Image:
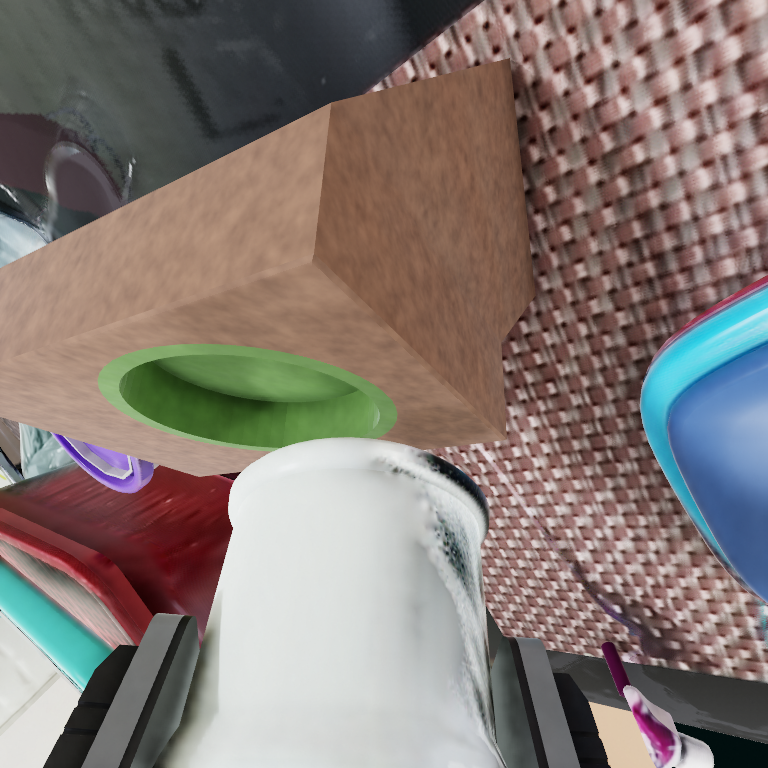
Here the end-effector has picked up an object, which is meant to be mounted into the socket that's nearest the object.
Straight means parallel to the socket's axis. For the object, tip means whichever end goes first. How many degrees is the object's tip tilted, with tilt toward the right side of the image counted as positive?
3.8°

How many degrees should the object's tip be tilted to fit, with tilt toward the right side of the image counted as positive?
-3.8°

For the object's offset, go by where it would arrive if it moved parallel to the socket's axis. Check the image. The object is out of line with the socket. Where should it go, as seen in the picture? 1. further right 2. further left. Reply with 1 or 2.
2

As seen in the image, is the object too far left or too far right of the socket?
Too far right

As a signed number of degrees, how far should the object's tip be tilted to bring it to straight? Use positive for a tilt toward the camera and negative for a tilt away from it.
+18.8°

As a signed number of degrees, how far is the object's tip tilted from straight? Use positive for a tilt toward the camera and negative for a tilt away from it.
-18.8°

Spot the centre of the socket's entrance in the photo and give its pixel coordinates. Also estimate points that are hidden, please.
[255, 411]

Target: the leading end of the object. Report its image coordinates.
[359, 510]

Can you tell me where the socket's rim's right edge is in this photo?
[378, 422]

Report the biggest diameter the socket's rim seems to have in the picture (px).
262

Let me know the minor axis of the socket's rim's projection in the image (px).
88

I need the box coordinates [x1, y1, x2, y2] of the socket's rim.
[118, 354, 379, 448]

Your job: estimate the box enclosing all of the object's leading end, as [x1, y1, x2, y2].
[232, 434, 487, 564]

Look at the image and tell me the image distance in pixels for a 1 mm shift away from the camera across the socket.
1.3

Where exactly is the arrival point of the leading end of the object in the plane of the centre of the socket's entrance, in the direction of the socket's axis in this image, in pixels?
[365, 420]
